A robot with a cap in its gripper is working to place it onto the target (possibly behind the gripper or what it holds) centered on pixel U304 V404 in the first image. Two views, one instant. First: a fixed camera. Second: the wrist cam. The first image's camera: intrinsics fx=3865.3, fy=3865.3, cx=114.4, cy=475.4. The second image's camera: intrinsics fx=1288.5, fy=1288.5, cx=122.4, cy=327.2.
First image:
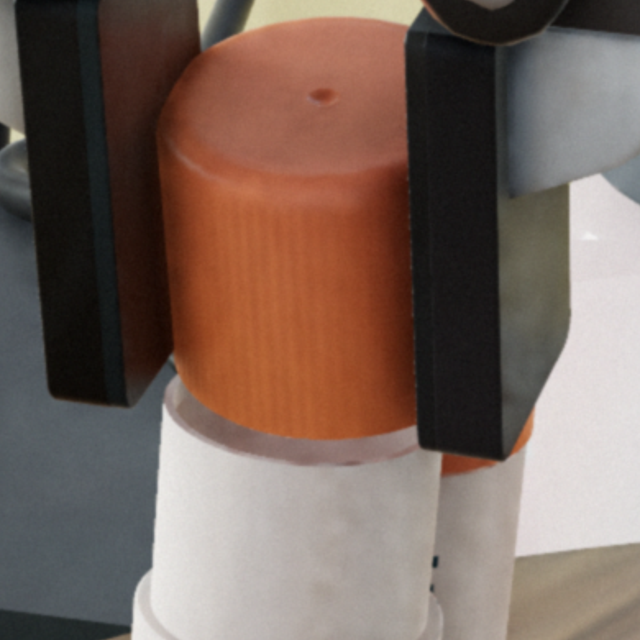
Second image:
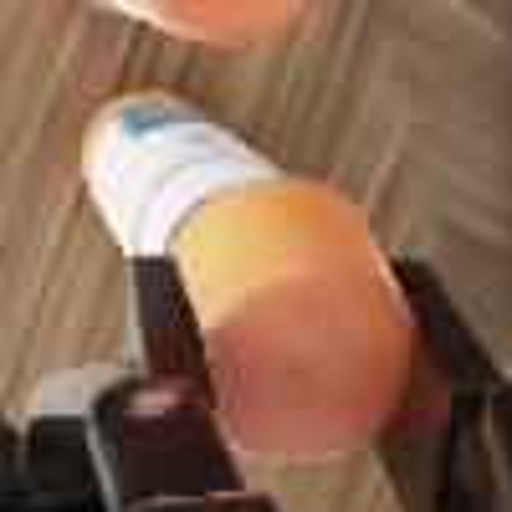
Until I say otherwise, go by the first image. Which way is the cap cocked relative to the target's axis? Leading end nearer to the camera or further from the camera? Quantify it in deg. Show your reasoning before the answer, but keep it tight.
If it were straight, the cap would be seen about 67° from end-on
It's seen about 55° from end-on
Its tail end leans 67 - 55 = 12° nearer to the camera, so its leading end points further from the camera
Answer: further, 12 deg
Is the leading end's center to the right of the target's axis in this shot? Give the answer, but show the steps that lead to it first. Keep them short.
Leading end at [337, 344], target at [304, 404]
Gap along the axis ≈ 5.7 mm
Pushed straight on, it lands at [332, 406]
Its miss has a component of 27.8 px to the right
Scale that way ≈ 11.81 px/mm
Offset = 27.8 / 11.81 = 2.4 mm
Answer: yes
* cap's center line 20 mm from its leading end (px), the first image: [325, 142]
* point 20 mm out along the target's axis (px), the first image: [322, 184]
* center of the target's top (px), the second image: [245, 269]
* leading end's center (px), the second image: [271, 272]
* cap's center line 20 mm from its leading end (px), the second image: [297, 350]
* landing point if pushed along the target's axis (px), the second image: [261, 263]
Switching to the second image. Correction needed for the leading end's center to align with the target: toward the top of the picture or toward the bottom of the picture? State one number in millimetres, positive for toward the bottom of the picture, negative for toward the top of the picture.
0.8
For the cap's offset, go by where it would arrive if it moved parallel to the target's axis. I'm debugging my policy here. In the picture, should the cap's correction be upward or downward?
Downward
